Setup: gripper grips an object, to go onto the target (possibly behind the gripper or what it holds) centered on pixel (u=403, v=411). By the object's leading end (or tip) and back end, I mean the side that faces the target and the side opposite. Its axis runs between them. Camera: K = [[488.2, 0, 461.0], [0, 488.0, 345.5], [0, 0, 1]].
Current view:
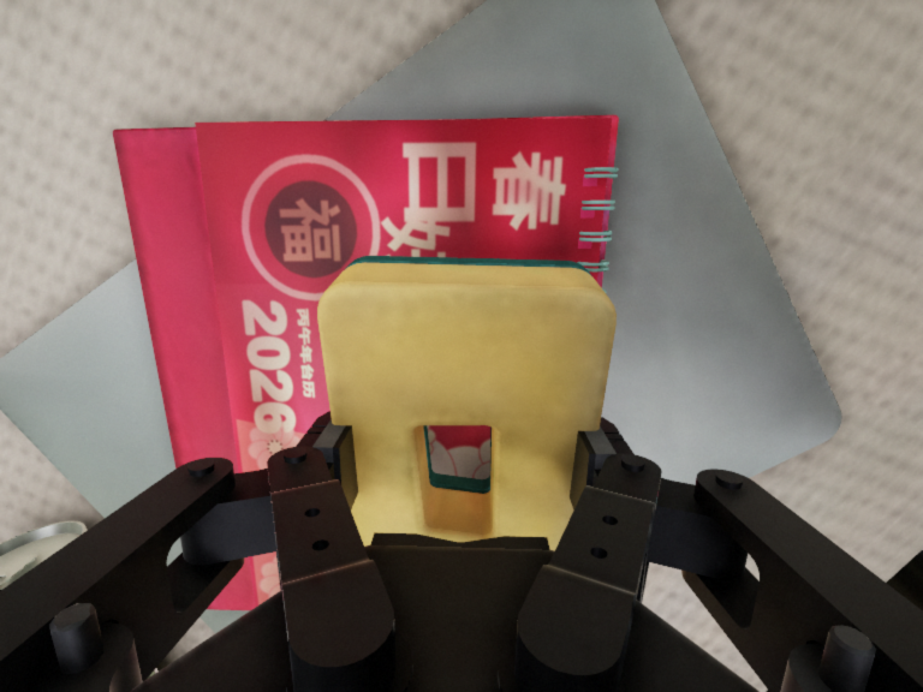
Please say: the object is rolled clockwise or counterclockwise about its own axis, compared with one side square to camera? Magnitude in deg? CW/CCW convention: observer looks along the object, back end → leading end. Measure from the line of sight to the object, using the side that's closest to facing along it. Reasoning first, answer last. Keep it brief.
Across its leading end, its midline runs from x=355, y=421 to x=573, y=428
Square to the camera, that would run from x=355, y=420 to x=573, y=428
So it's rolled about 0°
Answer: 0°
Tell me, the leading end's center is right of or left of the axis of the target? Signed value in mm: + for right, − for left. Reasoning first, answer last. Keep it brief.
Leading end at x=464, y=424, target at x=403, y=411
Gap along the axis ≈ 29.4 mm
Pushed straight on, it lands at x=466, y=391
Its miss has a component of 56.6 px right
Scale that way ≈ 2.56 px/mm
Offset = 56.6 / 2.56 = 22.1 mm
Answer: 22.1
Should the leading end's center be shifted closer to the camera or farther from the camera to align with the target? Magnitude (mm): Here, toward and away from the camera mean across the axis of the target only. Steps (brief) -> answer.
Leading end at x=464, y=424, target at x=403, y=411
Gap along the axis ≈ 29.4 mm
Pushed straight on, it lands at x=466, y=391
Its miss has a component of 33.0 px closer to the camera
Scale that way ≈ 2.36 px/mm
Offset = 33.0 / 2.36 = 14.0 mm
Answer: 14.0 mm farther
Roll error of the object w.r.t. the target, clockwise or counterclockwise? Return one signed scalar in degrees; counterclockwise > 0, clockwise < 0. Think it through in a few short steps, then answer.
Across its leading end, its midline runs from x=355, y=421 to x=573, y=428
Matched to the target, that would run from x=355, y=422 to x=573, y=426
So it's rolled about 1° clockwise
Answer: -1
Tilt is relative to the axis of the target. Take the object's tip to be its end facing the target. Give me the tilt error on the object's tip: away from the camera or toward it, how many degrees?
Toward the camera, 7°
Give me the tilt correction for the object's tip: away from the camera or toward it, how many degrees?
Away from the camera, 7°
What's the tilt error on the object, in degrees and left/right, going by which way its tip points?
2° left
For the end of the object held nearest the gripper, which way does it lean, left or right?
right
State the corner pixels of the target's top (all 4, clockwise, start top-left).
x=186, y=115, x=612, y=117, x=566, y=631, x=256, y=619
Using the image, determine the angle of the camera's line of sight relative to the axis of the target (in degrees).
26
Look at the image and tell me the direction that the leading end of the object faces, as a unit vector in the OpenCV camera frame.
[0.02, -0.41, 0.91]
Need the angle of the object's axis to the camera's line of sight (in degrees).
34
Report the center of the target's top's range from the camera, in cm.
19.6 cm
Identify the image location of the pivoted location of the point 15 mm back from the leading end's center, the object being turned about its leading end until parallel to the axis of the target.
x=462, y=446
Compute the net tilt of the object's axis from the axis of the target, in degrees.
8
